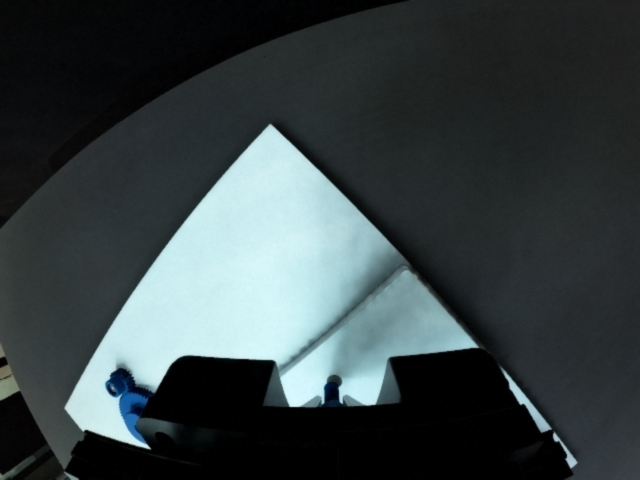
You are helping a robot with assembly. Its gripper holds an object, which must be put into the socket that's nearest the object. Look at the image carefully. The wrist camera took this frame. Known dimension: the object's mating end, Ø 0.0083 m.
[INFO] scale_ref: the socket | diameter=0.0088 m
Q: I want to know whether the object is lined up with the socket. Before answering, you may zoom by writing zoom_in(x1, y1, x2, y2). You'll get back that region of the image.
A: zoom_in(290, 340, 390, 440)
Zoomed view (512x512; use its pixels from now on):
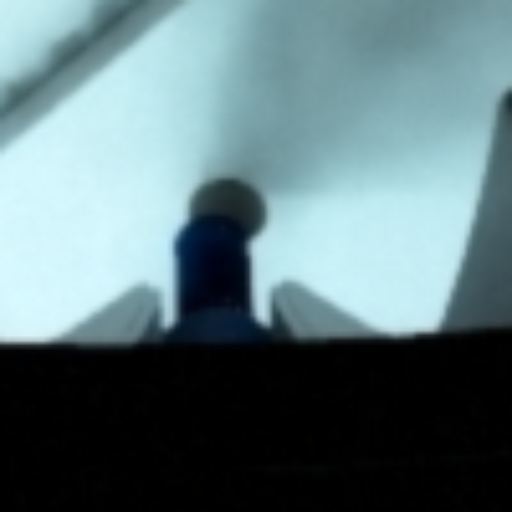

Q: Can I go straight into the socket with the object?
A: Not yet. Swing the object's back end 8° to the left and 3° nearer to the camera, pivoting on its leading end. Move the object 0.11 cm to the right and 0.19 cm nearer to the camera. Then push it straight in.

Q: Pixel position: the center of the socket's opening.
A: (227, 213)

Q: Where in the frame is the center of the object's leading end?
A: (211, 240)

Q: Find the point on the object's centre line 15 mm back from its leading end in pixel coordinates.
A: (214, 321)

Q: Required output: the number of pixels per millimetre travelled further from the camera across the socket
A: 7.2

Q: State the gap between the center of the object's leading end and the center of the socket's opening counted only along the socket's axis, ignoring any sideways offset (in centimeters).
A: 0.35 cm

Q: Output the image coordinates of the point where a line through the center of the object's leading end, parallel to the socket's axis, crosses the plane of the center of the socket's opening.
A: (214, 224)

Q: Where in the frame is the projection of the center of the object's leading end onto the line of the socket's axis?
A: (224, 228)
